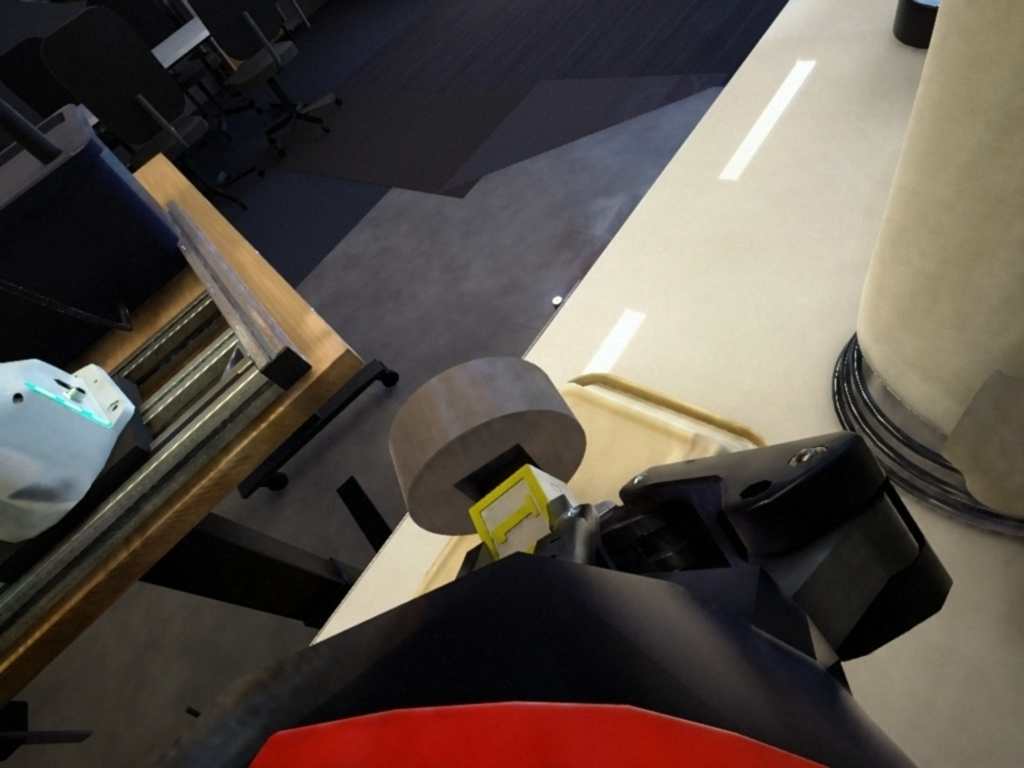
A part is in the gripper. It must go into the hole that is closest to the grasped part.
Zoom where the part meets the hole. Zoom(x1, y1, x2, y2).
zoom(390, 410, 580, 600)
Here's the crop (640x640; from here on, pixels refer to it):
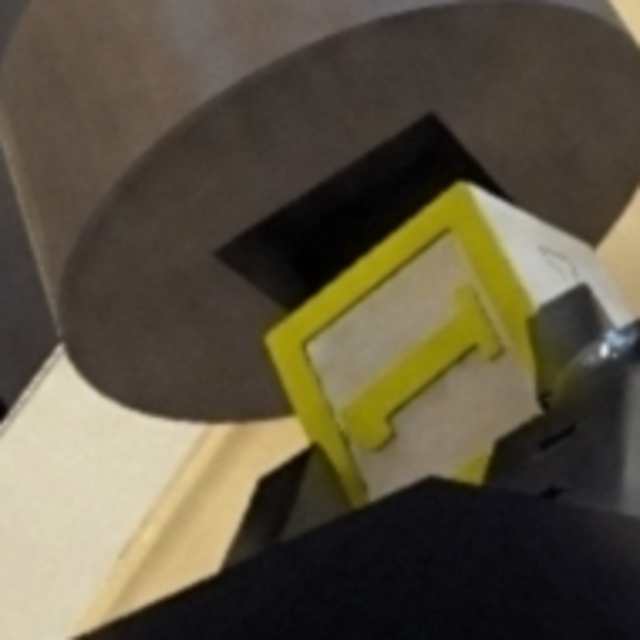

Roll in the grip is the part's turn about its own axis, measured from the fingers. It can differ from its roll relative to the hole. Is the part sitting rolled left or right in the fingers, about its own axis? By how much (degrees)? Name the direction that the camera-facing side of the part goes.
Left, 14 degrees

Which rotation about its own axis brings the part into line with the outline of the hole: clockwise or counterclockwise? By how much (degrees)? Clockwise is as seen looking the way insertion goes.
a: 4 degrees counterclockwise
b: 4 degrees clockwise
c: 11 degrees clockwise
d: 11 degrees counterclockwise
c

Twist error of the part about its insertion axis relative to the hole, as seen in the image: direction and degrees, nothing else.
counterclockwise 11°

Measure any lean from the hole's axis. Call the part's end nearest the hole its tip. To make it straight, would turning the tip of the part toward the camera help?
No

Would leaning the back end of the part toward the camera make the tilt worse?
No

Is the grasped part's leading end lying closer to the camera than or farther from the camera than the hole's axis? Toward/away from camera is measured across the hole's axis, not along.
Closer
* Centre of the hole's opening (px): (378, 235)
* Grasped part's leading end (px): (434, 288)
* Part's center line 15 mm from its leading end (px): (491, 400)
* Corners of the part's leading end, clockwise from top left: (263, 337), (461, 178), (590, 244), (411, 382)
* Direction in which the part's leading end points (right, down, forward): [-0.41, -0.67, 0.62]
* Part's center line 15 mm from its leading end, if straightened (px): (488, 399)
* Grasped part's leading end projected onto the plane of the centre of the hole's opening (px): (382, 182)
